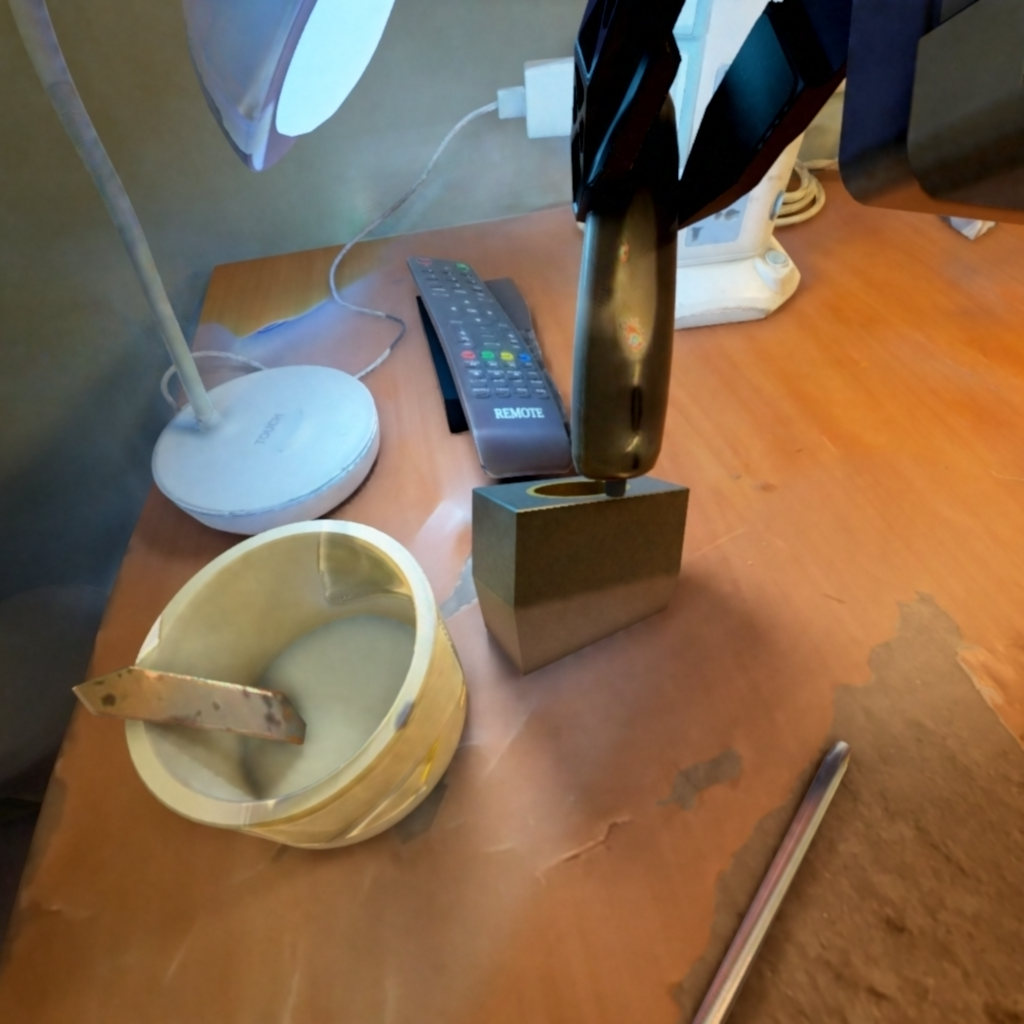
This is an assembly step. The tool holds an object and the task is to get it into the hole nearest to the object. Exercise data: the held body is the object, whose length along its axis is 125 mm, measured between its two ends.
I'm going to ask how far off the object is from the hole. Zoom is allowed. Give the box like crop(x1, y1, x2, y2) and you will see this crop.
crop(370, 130, 860, 620)
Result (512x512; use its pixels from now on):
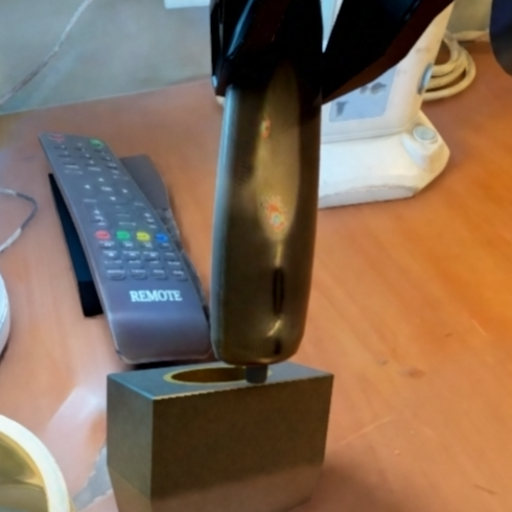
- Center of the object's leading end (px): (255, 381)
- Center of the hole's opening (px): (219, 374)
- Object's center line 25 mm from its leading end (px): (260, 306)
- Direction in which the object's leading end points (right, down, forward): [-0.01, 0.95, 0.31]
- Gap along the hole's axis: 1.8 mm
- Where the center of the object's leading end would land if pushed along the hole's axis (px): (255, 386)
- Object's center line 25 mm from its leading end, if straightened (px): (261, 306)
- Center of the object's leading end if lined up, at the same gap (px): (219, 369)
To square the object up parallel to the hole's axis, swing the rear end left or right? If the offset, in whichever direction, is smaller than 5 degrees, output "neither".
neither
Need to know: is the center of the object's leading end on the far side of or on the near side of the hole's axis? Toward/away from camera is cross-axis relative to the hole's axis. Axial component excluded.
Near side
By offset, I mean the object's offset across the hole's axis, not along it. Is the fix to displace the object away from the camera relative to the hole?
Yes
